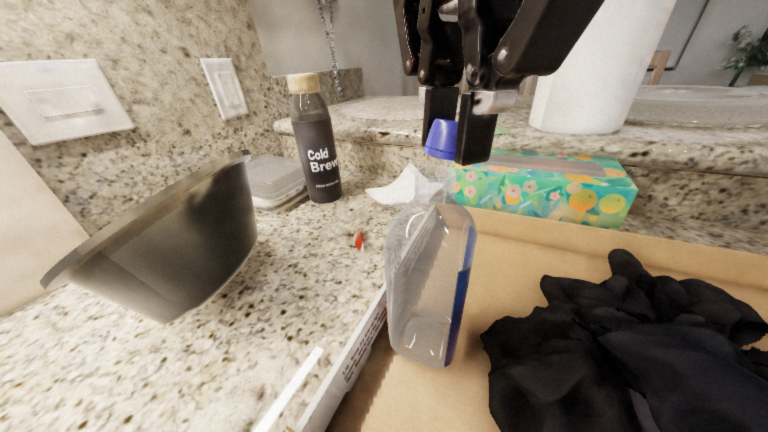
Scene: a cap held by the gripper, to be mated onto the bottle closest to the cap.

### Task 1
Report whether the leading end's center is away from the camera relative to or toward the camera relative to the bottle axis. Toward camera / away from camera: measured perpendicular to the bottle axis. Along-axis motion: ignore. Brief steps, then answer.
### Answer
Leading end at (447, 156), bottle at (435, 172)
Gap along the axis ≈ 5.4 mm
Pushed straight on, it lands at (447, 164)
Its miss has a component of 7.5 px away from the camera
Scale that way ≈ 0.59 px/mm
Offset = 7.5 / 0.59 = 12.7 mm
=> away
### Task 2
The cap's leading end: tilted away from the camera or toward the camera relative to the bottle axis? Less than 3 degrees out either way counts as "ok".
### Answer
toward
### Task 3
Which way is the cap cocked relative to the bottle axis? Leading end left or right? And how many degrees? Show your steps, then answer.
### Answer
Leading end at (447, 156)
20 mm back along its center line: (455, 124)
If it were straight, that would be at (450, 124)
The difference has a component of 5.9 px right
At about 1.69 px/mm, that's 5.9 / 1.69 = 3.5 mm
Its rear end leans asin(3.5 / 20) = 10° that way, so its leading end points left
=> left, 10 degrees
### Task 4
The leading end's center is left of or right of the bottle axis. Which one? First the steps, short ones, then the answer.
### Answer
Leading end at (447, 156), bottle at (435, 172)
Gap along the axis ≈ 5.4 mm
Pushed straight on, it lands at (447, 164)
Its miss has a component of 11.5 px right
Scale that way ≈ 1.59 px/mm
Offset = 11.5 / 1.59 = 7.2 mm
=> right
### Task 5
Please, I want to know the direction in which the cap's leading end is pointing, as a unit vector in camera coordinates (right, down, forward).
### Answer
[-0.14, 0.90, 0.42]
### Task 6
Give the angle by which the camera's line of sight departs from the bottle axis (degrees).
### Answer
67 degrees
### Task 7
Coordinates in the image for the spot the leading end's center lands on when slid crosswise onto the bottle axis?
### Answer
(435, 163)
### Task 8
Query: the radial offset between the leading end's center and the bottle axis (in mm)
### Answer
14.6 mm
